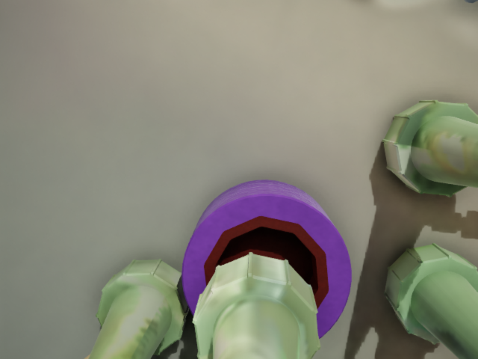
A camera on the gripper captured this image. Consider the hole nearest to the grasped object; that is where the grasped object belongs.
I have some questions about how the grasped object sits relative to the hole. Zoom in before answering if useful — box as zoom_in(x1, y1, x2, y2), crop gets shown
zoom_in(110, 99, 370, 359)
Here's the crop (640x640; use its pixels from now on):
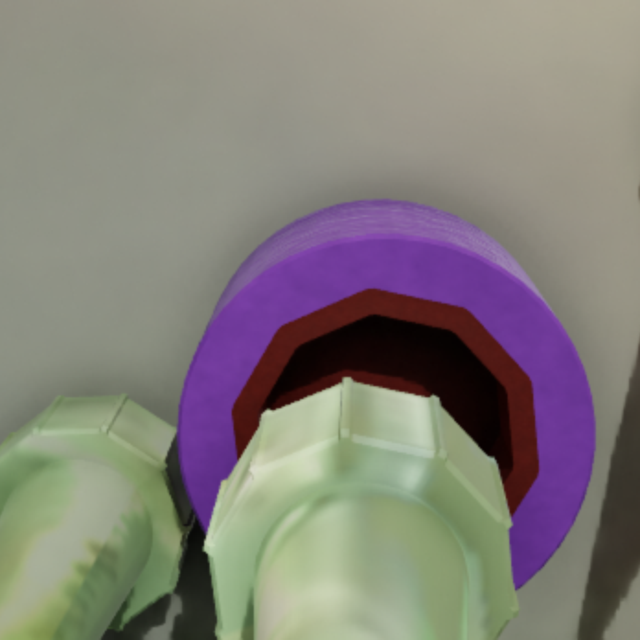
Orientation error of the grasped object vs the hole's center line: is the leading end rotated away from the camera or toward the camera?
Toward
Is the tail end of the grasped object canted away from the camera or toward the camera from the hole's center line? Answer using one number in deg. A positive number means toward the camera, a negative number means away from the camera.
-3
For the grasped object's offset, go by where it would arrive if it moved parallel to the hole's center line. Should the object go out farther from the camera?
No
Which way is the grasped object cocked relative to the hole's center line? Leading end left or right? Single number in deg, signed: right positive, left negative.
1
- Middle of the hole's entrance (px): [385, 440]
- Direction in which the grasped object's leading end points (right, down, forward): [0.04, -0.20, 0.98]
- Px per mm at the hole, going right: 7.8
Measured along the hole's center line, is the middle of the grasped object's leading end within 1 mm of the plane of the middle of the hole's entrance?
No
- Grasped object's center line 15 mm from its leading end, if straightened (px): [363, 573]
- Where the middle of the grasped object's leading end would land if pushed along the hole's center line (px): [360, 452]
